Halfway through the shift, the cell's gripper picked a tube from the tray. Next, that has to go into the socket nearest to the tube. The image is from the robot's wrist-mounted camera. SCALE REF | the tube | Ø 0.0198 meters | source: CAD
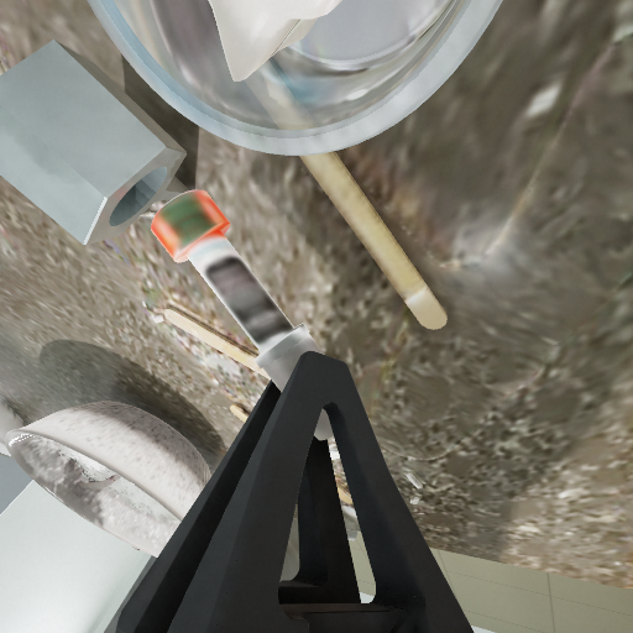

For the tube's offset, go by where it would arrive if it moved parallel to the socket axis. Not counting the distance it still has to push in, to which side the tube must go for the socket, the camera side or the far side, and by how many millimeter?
To the camera side, 3.7 mm.

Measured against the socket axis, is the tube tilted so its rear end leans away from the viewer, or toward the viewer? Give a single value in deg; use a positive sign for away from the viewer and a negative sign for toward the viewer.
-9

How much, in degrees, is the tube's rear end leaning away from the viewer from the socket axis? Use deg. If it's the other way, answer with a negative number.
-9

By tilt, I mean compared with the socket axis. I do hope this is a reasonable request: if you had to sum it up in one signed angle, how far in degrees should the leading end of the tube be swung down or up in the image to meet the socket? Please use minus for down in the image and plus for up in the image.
-10°

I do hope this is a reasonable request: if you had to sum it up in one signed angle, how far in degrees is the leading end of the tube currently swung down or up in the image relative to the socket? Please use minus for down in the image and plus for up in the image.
+10°

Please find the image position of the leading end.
(177, 208)

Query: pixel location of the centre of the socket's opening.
(139, 197)

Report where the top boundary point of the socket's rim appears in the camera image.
(166, 168)

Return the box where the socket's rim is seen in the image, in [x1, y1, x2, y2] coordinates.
[108, 166, 167, 226]

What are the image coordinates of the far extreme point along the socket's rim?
(147, 203)

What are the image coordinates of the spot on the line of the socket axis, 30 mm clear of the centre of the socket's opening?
(219, 269)

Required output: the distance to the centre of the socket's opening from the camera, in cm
13.3 cm

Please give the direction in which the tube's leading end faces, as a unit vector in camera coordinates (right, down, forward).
[-0.60, -0.80, -0.06]

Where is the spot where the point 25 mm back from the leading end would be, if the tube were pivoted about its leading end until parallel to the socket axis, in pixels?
(240, 266)

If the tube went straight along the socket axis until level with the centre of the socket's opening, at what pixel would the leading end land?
(153, 186)
